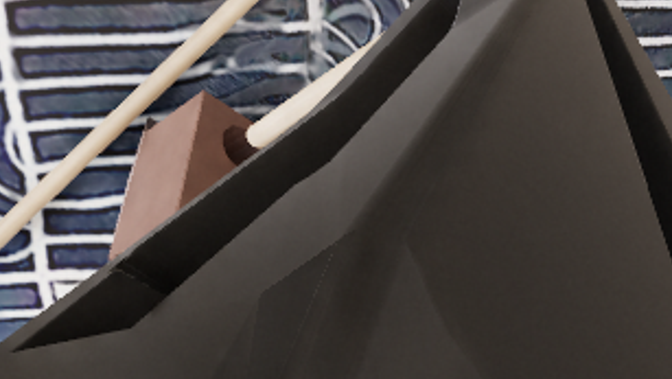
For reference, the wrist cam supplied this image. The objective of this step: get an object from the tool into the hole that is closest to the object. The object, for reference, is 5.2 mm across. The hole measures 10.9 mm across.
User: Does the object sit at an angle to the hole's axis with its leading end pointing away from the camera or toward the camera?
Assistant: away
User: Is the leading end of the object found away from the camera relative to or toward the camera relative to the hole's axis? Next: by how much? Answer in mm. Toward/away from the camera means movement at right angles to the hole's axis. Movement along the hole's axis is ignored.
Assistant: toward, 4 mm
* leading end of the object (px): (256, 137)
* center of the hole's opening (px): (241, 147)
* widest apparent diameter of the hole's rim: 48 px
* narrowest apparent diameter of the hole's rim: 31 px
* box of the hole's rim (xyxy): [222, 125, 259, 169]
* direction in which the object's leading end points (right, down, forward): [-0.57, 0.36, 0.74]
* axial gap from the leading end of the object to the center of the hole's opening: 8 mm
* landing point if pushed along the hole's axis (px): (231, 153)
